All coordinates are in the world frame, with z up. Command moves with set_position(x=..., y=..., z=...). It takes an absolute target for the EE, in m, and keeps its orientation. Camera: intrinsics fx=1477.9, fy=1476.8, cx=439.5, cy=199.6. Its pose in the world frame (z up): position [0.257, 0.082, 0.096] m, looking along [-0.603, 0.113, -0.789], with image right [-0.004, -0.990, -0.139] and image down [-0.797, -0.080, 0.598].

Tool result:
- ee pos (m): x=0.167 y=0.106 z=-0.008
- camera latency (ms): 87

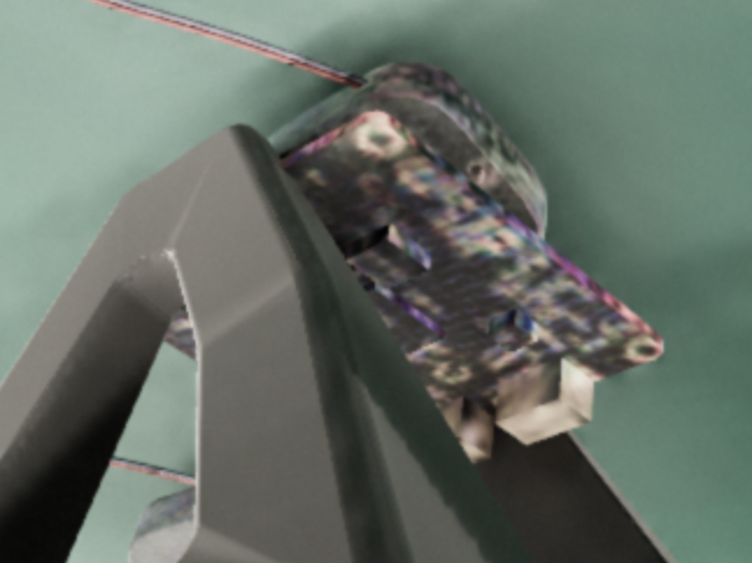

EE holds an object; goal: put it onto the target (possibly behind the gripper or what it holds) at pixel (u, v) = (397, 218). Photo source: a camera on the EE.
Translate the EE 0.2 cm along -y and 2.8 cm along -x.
set_position(x=0.139, y=0.104, z=-0.008)

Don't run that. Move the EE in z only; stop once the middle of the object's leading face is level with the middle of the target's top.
set_position(x=0.167, y=0.106, z=-0.020)
